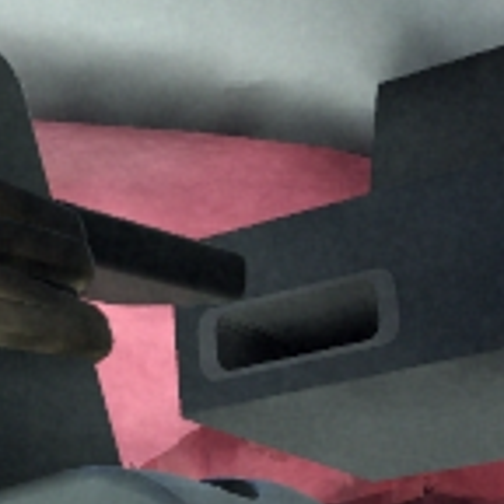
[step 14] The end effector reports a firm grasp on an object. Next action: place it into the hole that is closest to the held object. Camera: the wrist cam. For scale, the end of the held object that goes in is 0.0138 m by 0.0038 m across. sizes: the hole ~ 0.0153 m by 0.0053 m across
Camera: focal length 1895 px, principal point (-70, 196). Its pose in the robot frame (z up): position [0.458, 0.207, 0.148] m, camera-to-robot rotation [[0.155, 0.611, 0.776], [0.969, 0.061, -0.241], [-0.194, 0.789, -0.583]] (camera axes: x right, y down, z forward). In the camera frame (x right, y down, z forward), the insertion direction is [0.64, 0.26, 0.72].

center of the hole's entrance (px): (294, 325)
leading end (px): (190, 282)
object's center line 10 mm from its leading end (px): (121, 265)
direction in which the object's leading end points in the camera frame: [0.61, 0.16, 0.77]
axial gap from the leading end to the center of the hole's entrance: 15 mm
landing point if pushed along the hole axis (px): (288, 325)
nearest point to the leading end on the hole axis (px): (196, 283)

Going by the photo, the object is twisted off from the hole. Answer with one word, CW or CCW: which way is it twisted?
CW

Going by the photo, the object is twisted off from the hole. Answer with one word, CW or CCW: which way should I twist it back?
CCW

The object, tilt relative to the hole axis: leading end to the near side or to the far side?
far side

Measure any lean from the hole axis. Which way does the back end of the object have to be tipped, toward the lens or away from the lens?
Away from the lens

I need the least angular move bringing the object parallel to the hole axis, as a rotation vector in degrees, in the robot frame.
[4, -6, 1]

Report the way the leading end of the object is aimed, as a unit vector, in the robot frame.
[0.79, 0.42, -0.44]

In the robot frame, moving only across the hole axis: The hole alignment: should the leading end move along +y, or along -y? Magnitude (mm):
0 mm

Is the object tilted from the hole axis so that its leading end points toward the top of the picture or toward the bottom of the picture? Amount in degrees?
up, 5 degrees

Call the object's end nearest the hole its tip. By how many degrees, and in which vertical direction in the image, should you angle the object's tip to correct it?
5° down

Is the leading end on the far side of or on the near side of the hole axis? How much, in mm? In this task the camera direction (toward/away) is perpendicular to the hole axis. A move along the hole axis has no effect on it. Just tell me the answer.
far side, 1 mm

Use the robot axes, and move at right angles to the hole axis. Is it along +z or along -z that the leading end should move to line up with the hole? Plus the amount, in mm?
0 mm
